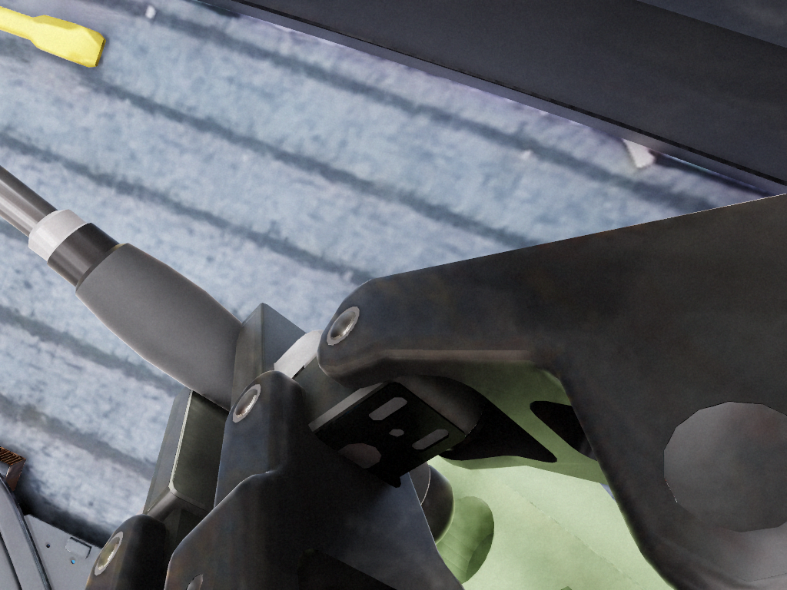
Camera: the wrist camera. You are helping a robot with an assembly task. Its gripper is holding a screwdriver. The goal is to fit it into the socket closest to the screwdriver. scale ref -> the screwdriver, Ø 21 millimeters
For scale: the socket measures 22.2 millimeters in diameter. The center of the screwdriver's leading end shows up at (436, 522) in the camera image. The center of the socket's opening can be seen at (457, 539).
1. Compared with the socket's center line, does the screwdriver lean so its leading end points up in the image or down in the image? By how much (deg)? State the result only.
0°
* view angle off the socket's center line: 50°
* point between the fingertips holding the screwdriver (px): (253, 373)

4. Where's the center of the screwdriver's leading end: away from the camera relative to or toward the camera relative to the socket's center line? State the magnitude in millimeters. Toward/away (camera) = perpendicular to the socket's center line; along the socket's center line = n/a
away, 7.7 mm

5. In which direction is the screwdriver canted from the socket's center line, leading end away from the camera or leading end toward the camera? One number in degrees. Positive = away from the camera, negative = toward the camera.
-3
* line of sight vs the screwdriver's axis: 55°
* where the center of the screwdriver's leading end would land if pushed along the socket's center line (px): (441, 526)
